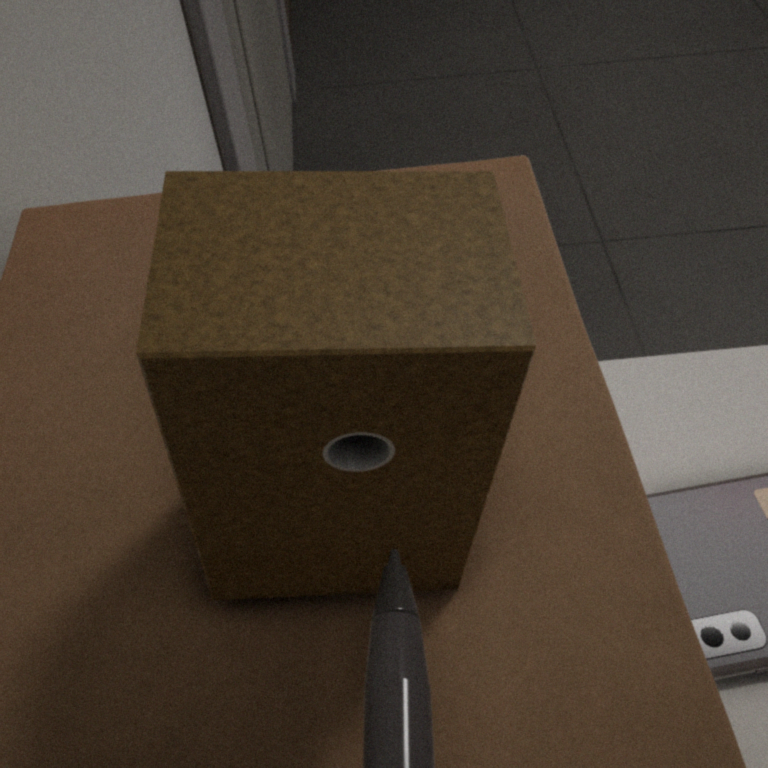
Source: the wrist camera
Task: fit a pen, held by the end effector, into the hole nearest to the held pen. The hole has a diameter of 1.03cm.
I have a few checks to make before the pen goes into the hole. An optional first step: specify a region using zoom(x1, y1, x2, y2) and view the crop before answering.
zoom(170, 368, 570, 768)
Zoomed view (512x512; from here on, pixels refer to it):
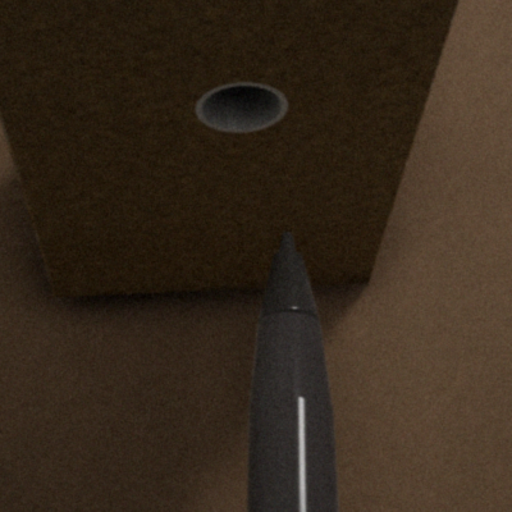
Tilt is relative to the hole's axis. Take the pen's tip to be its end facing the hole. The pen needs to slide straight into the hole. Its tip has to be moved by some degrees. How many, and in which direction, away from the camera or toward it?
5 degrees, toward the camera.
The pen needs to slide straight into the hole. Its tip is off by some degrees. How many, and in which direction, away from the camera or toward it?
5 degrees, away from the camera.
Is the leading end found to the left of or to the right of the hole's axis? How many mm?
5 mm right
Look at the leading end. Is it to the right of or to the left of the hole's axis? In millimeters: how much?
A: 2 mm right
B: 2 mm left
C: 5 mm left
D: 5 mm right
D
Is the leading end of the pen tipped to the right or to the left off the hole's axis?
Right
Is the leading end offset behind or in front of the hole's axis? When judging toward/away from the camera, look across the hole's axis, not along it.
Behind
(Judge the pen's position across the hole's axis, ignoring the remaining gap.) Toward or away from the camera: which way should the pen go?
Toward the camera
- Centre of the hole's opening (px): (241, 108)
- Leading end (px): (286, 231)
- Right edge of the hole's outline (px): (281, 105)
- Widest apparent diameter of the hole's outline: 80 px
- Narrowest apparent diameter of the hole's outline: 43 px
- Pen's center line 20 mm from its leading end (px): (290, 395)
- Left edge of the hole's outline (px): (201, 111)
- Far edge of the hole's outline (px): (243, 129)
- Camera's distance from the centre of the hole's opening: 12.9 cm
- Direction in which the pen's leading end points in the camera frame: [-0.01, -0.74, 0.67]
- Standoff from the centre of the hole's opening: 16 mm
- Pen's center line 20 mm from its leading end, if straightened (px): (300, 399)
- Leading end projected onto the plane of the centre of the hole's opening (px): (277, 119)
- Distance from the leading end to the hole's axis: 6 mm
